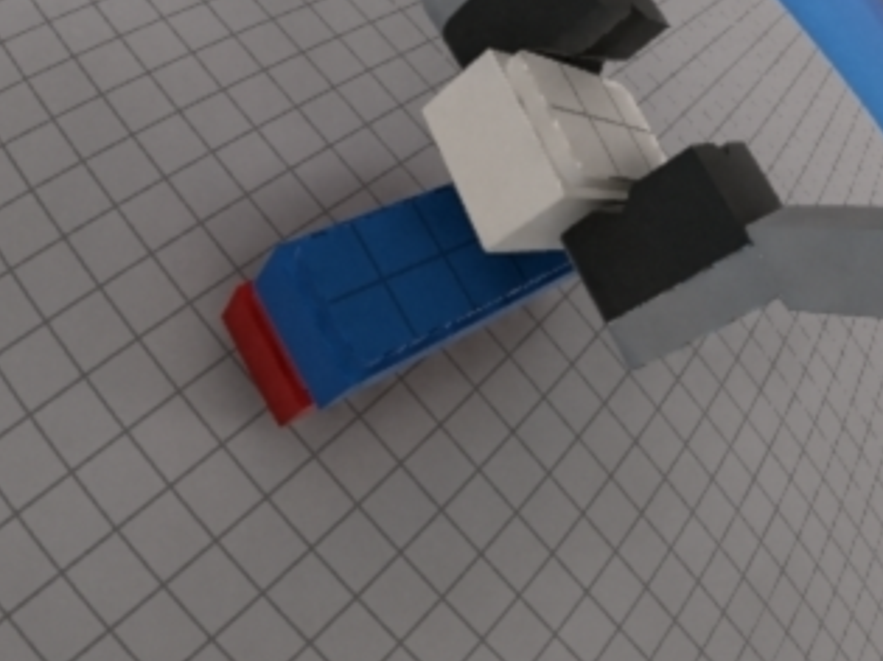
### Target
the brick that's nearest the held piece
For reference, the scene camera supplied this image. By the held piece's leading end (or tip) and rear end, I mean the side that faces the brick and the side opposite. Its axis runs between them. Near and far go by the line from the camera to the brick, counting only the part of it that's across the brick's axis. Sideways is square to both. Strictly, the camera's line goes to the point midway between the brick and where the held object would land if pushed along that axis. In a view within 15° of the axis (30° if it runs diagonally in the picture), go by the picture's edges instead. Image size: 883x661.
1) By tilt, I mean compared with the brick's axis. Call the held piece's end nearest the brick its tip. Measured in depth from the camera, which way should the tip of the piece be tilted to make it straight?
Away from the camera

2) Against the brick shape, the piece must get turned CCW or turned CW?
CCW

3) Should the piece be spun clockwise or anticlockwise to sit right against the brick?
anticlockwise

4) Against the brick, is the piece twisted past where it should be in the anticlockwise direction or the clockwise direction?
clockwise

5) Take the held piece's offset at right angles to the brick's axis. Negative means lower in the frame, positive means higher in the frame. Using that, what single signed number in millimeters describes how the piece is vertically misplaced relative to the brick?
+2 mm

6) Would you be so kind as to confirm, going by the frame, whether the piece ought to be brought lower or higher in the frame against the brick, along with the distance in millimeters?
Lower, 2 mm

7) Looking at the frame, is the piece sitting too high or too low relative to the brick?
Too high

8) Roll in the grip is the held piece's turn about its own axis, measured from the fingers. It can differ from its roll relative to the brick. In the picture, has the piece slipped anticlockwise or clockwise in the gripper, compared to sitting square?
clockwise
